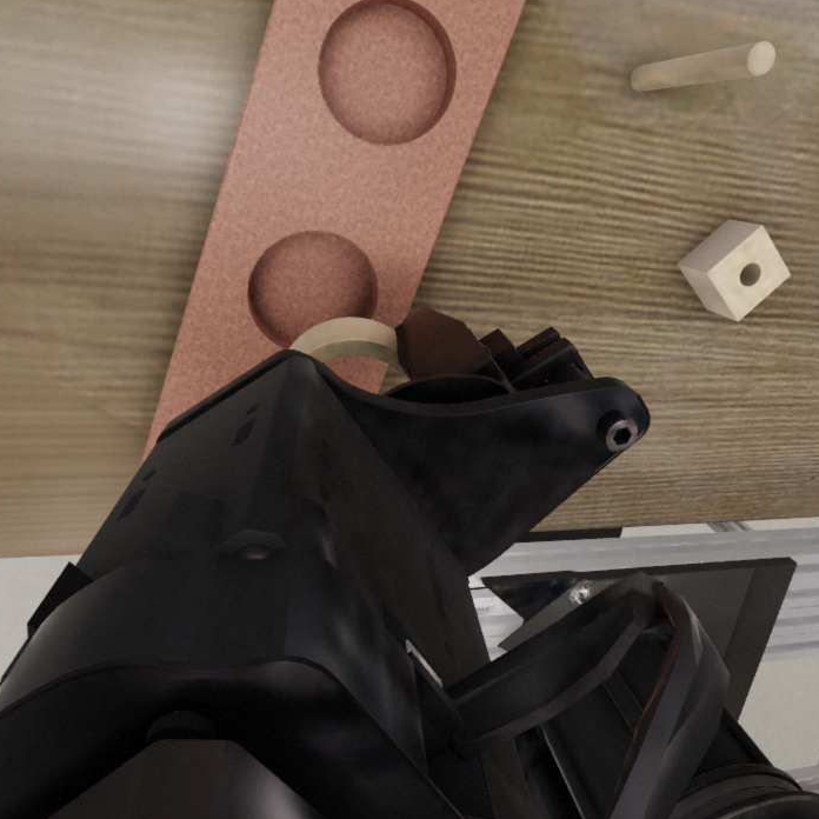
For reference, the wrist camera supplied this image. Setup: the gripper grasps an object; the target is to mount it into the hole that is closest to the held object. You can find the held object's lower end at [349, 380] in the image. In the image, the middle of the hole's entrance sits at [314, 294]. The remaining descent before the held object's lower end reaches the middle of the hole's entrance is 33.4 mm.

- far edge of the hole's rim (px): [333, 351]
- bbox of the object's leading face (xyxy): [279, 316, 419, 440]
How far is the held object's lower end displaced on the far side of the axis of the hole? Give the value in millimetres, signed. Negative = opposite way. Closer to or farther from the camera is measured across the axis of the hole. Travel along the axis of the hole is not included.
17.4
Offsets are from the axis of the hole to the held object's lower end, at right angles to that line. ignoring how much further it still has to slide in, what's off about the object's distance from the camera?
it's too far
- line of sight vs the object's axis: 30°
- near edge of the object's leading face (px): [329, 318]
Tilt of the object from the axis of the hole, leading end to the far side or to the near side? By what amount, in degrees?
near side, 1°
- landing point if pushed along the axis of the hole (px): [334, 337]
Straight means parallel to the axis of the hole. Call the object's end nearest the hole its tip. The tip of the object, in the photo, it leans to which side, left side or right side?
right
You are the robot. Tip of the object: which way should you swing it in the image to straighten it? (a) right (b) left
b
